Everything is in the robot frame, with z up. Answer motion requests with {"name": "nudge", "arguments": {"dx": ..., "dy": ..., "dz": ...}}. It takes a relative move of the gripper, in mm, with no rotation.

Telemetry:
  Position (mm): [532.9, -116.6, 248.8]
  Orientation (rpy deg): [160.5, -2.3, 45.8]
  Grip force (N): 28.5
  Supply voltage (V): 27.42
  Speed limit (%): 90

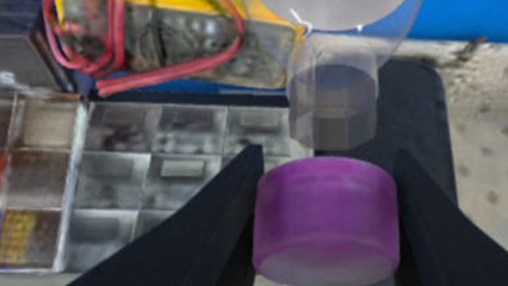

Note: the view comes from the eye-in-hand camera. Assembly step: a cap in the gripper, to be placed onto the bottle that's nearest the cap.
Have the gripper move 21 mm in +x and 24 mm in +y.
{"name": "nudge", "arguments": {"dx": 21.0, "dy": 24.0, "dz": 0.0}}
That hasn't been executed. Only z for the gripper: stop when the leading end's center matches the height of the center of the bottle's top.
{"name": "nudge", "arguments": {"dx": 0.0, "dy": 0.0, "dz": -24.5}}
